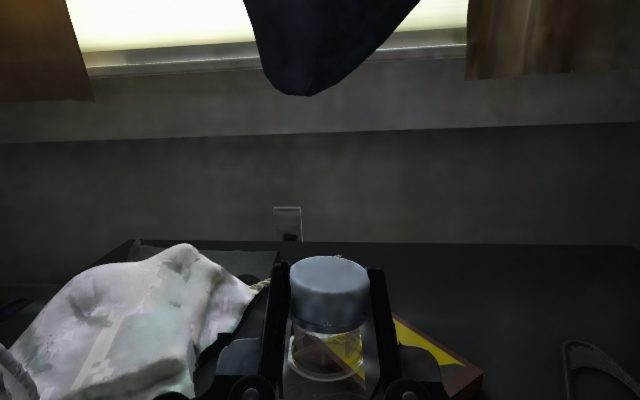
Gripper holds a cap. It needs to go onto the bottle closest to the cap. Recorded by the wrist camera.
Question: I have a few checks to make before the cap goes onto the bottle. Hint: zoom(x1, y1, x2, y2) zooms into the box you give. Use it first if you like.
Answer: zoom(240, 260, 380, 400)
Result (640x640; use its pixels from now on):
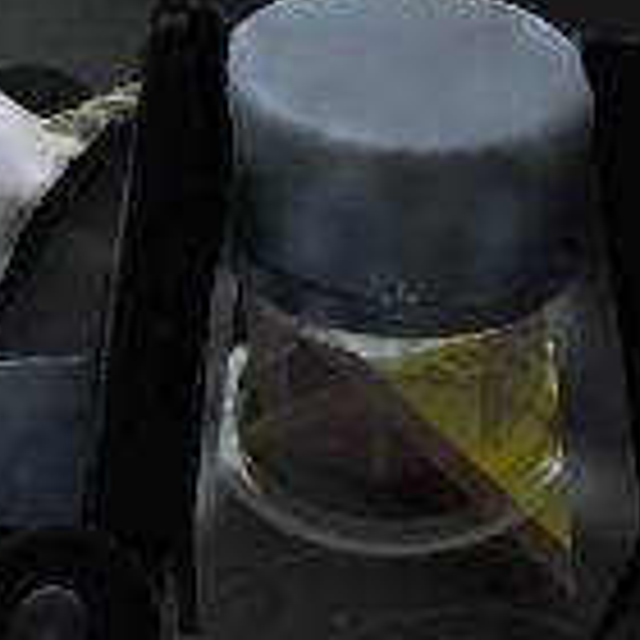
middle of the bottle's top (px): (392,258)
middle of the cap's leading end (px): (396,223)
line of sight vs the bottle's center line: 55°
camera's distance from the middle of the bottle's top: 13.5 cm
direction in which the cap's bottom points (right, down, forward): [-0.06, 0.96, 0.28]
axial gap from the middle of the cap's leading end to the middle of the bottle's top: 2 mm
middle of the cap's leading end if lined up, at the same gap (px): (391,235)
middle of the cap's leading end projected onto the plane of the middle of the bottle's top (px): (396,247)
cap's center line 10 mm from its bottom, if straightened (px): (391,107)
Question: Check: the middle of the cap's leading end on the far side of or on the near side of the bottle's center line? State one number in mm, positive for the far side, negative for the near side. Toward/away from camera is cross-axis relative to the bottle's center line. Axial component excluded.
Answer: 1
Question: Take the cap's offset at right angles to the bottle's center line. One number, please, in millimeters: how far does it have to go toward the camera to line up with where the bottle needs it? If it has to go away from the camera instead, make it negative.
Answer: +1 mm
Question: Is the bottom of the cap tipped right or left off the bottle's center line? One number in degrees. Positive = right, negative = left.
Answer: -6
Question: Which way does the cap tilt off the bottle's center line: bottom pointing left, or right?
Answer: left
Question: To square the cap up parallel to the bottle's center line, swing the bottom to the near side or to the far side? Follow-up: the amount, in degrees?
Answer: far side, 1°
